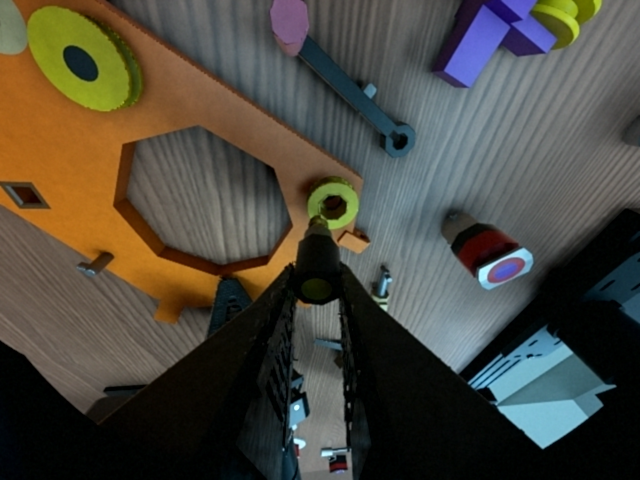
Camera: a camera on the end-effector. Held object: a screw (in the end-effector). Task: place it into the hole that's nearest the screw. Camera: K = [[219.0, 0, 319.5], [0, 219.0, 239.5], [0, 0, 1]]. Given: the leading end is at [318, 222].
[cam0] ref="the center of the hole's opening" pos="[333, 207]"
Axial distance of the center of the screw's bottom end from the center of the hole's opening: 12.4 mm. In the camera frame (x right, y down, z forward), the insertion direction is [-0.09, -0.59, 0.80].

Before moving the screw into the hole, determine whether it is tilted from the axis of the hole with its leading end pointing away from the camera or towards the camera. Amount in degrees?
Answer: away, 2.0°

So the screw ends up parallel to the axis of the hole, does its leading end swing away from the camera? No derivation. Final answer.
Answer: no

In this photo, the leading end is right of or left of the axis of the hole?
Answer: left

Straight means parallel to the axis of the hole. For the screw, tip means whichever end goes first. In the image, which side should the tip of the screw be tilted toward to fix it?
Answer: Left

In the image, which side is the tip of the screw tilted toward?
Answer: Right
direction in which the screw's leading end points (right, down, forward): [0.01, -0.58, 0.81]
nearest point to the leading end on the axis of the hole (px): [336, 217]
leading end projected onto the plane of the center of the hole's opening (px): [316, 212]
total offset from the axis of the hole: 11.0 mm
